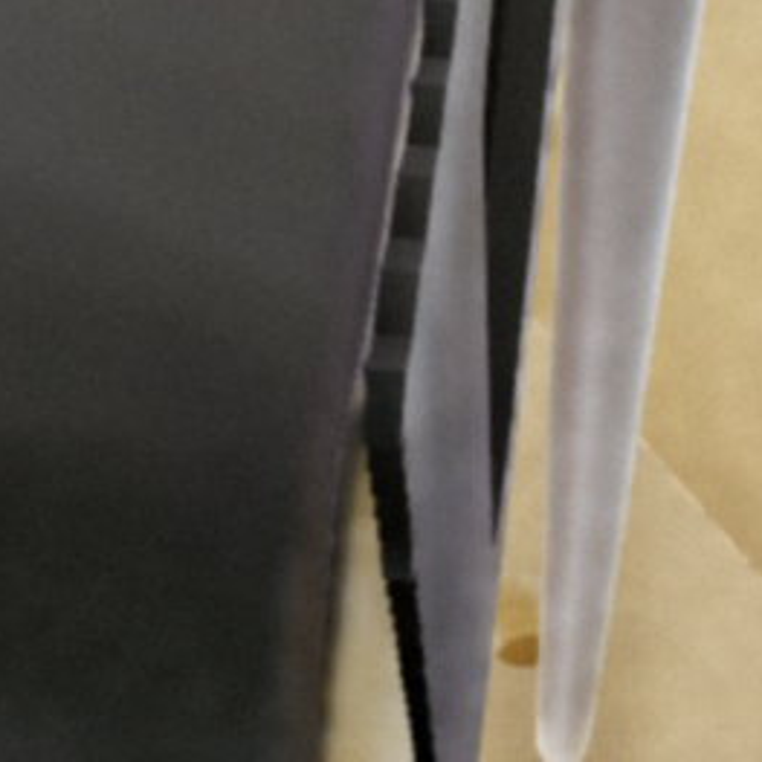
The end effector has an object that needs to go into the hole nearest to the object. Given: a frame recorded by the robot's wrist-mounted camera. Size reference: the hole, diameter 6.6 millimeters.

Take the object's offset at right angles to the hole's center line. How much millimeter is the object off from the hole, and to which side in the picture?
2.6 mm to the right
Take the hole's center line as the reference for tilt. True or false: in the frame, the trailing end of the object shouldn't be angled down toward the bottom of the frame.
False
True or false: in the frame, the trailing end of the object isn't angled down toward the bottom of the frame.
True
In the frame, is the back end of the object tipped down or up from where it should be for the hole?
up
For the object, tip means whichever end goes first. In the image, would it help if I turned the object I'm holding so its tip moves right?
Yes
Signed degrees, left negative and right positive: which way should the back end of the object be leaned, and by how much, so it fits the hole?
-1.8°
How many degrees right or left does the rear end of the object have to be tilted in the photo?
1.8° left.
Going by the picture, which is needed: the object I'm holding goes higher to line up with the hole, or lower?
higher
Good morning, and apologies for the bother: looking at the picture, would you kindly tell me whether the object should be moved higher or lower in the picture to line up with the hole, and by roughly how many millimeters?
Higher, by 9.3 mm
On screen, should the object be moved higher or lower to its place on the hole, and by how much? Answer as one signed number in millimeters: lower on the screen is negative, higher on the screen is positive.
+9.3 mm
